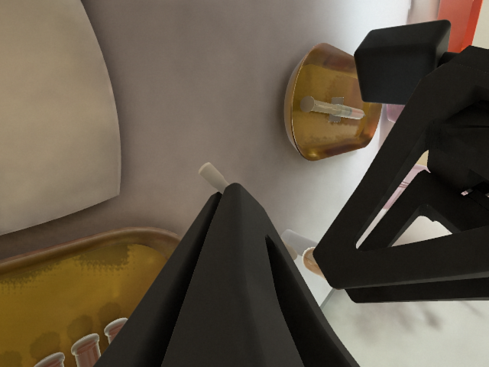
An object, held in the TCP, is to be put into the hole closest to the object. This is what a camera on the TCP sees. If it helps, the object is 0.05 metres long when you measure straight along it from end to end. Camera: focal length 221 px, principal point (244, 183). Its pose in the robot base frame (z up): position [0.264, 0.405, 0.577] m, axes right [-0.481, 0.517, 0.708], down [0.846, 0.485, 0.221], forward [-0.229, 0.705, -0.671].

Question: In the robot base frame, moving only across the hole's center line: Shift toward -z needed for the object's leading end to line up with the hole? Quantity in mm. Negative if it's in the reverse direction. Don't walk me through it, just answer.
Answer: -3.2

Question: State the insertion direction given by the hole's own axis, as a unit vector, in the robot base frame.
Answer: [0.00, 1.00, 0.06]

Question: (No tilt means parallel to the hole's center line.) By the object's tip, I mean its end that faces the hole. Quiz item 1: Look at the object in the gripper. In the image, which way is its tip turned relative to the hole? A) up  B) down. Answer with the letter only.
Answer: B

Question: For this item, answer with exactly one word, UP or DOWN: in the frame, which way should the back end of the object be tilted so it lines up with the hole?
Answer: DOWN

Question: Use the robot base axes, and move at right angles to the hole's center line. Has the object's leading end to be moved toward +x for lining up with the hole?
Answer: no

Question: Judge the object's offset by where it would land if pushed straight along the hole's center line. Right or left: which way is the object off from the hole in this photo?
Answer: It's off to the left.

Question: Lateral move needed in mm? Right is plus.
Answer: 4.5 mm

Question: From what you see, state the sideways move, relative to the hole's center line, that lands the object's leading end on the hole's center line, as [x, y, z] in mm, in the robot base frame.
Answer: [-3.2, -0.2, 3.2]

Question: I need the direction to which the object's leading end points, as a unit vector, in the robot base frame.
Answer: [0.11, 0.99, 0.12]

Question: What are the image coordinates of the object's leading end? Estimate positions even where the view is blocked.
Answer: (292, 255)

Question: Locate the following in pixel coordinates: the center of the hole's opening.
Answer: (313, 258)

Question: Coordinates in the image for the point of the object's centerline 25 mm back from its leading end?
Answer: (258, 221)

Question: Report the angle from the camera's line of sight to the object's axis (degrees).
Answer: 33°

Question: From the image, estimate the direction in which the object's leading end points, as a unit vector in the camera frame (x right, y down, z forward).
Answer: [0.54, 0.60, 0.59]

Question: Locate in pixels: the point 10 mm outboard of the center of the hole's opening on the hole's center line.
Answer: (303, 251)

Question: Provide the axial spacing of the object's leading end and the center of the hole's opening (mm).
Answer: 10.0 mm
